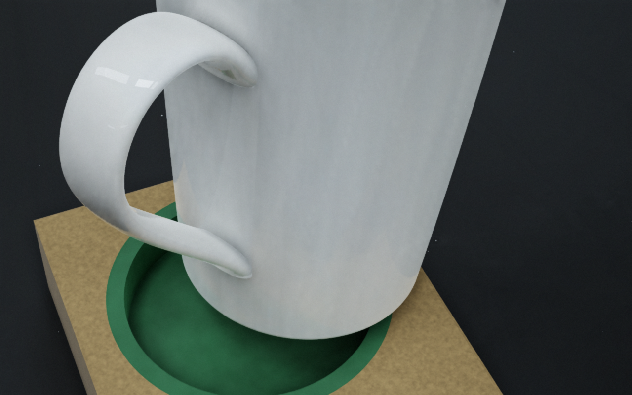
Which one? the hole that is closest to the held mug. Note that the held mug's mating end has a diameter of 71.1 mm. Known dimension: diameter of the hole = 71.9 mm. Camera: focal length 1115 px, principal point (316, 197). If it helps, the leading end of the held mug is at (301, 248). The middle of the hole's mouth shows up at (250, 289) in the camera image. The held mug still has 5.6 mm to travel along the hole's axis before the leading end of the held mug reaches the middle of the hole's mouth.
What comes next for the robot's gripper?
Swing the held mug's back end 3° left and 5° toward the camera, pivoting on its lower end. Shift the held mug 14.2 mm left and 10.9 mm toward the camera. Then push it straight in.
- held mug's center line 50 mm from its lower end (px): (315, 115)
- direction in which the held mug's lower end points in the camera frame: [-0.09, 0.72, 0.69]
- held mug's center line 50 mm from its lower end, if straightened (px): (306, 125)
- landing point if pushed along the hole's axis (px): (300, 260)
